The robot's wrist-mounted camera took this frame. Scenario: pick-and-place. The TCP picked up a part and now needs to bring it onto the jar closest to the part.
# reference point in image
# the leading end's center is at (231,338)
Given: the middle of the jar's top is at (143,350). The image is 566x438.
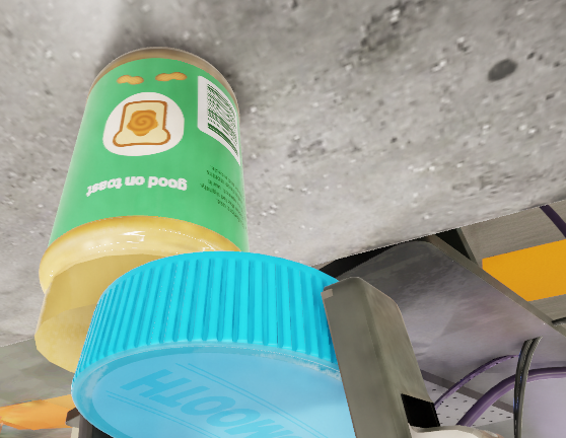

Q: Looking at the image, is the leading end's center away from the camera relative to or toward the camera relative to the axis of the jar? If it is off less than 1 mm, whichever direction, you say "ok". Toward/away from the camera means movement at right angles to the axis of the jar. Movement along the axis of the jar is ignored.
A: Toward
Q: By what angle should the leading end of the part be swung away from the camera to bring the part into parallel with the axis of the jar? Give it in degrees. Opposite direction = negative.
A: -5
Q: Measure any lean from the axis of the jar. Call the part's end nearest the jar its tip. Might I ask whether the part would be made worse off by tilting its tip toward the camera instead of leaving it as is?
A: No
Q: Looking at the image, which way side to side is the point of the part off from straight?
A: Right
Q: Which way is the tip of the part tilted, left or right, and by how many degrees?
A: Right, 6 degrees
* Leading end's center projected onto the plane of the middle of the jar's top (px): (230,311)
